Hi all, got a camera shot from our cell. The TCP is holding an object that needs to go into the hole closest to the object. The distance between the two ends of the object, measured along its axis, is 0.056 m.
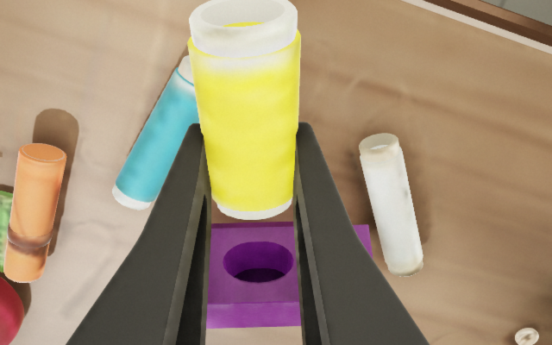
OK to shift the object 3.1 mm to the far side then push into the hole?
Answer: Not yet. That move goes the wrong way. Tilt the object's back end 8.6 deg to the near side, pivoting on its leading end. Move the object 3.1 mm to the near side. Then slide it straight in.
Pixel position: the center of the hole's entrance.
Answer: [258, 261]
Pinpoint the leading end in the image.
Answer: [254, 203]
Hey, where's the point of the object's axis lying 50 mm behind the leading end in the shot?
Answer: [241, 38]
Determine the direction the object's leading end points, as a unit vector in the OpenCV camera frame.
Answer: [0.01, 0.63, 0.77]
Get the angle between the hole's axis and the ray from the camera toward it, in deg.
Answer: 20.8 deg
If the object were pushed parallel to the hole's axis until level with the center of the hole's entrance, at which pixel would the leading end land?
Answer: [258, 252]
